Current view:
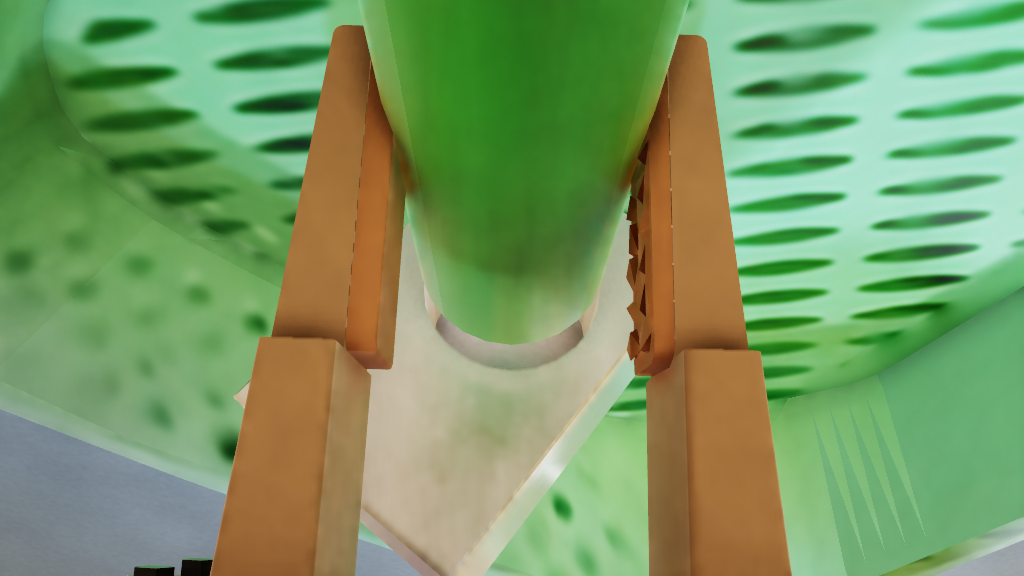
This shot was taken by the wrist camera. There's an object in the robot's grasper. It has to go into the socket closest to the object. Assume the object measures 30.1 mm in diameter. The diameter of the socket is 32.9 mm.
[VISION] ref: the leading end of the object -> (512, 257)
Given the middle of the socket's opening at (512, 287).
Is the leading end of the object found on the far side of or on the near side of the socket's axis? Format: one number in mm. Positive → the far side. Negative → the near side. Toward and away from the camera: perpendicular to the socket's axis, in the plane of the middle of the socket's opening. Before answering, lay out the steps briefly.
Leading end at (512, 257), socket at (512, 287)
Gap along the axis ≈ 18.3 mm
Pushed straight in, it lands at (509, 305)
Its miss has a component of 17.7 px to the near side
Scale that way ≈ 4.79 px/mm
Offset = 17.7 / 4.79 = 3.7 mm
=> -3.7
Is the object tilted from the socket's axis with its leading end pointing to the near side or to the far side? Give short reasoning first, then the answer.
If it were straight, the object would be seen about 29° from end-on
It's seen about 25° from end-on
Its back end leans 29 - 25 = 4° to the near side, so its leading end points to the far side
=> Far side
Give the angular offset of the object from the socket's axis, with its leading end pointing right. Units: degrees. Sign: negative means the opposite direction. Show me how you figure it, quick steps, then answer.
Leading end at (512, 257)
50 mm back along its center line: (519, 56)
If it were straight, that would be at (524, 30)
The difference has a component of 3.4 px left
At about 9.42 px/mm, that's 3.4 / 9.42 = 0.4 mm
Its back end leans asin(0.4 / 50) = 0° that way
=> 0
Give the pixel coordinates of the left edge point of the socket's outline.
(424, 282)
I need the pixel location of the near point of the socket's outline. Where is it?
(507, 370)
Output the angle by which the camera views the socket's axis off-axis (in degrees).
27°
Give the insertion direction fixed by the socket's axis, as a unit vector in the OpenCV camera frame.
[-0.03, 0.45, 0.89]
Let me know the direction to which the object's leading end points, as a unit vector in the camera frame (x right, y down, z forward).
[-0.01, 0.39, 0.92]
